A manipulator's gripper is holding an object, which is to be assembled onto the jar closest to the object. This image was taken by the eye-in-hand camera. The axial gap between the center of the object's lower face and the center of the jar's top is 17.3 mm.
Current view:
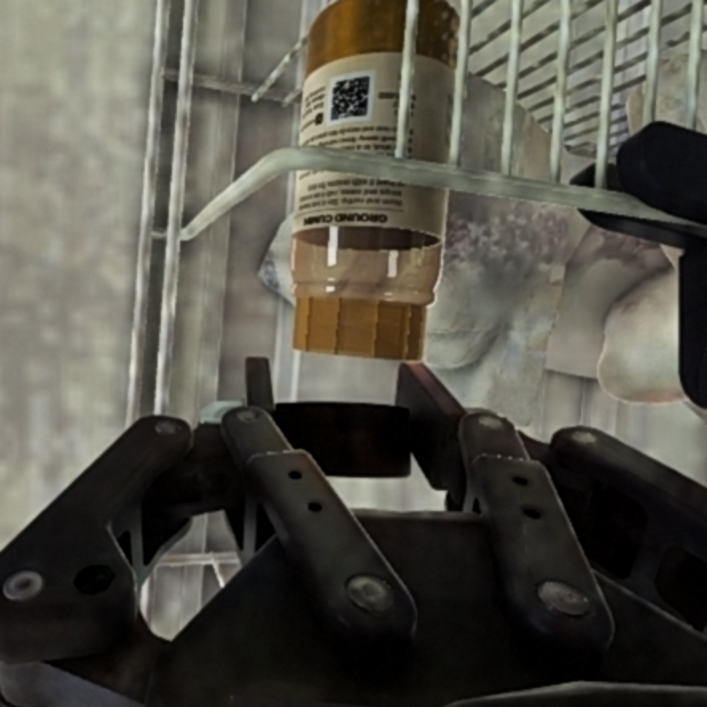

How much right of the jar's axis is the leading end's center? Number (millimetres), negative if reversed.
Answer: -5
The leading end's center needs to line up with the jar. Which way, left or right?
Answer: Right
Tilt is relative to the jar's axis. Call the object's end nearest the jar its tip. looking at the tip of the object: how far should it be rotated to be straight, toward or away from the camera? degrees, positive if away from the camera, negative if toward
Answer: -13°
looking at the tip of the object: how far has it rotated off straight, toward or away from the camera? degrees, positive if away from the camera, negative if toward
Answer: +13°
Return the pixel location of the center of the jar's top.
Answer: [356, 354]
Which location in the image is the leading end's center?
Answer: [333, 408]
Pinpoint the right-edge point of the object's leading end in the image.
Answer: [409, 410]
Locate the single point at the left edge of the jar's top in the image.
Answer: [293, 348]
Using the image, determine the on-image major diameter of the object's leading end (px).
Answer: 147 px
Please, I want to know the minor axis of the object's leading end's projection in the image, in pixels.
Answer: 13 px
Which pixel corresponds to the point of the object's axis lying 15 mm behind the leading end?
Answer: [334, 458]
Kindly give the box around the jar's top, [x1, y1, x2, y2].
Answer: [293, 348, 422, 360]
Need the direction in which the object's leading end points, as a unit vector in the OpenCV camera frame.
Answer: [0.04, -0.98, 0.21]
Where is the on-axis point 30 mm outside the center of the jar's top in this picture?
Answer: [347, 451]
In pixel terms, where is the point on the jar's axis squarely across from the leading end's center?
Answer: [351, 410]
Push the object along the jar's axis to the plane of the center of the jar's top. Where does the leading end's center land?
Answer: [338, 352]
